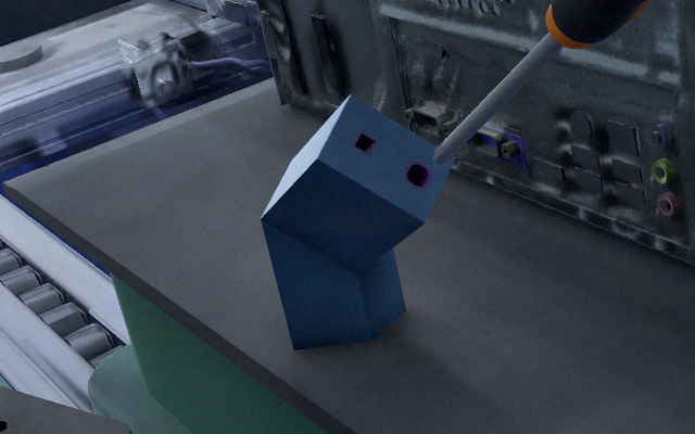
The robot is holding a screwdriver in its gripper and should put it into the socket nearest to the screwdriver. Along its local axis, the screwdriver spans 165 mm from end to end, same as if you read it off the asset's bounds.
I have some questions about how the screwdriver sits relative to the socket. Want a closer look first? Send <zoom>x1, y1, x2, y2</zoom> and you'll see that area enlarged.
<zoom>370, 100, 480, 210</zoom>
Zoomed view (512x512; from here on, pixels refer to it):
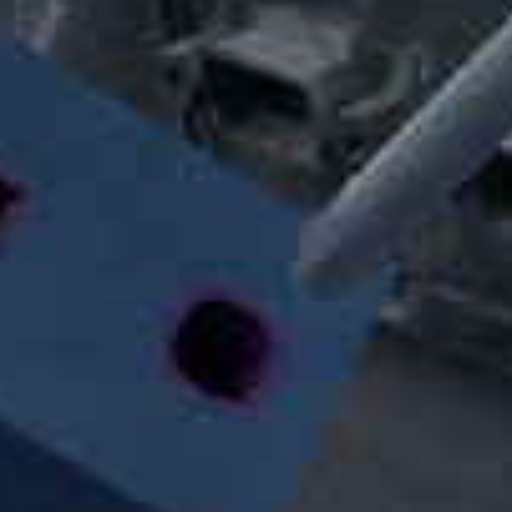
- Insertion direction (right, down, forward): [-0.32, 0.28, 0.91]
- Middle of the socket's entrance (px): [223, 349]
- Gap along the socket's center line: 10.7 mm
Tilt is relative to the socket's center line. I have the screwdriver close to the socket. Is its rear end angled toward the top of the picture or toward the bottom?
Top
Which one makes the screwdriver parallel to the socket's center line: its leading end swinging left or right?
Left
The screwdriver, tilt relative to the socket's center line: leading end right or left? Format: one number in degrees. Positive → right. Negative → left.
2
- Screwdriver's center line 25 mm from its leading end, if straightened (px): [486, 131]
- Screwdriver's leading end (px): [305, 284]
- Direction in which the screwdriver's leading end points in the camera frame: [-0.29, 0.32, 0.90]
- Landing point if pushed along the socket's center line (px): [234, 343]
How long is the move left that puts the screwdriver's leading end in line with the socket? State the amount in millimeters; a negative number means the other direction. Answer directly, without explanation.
0.6
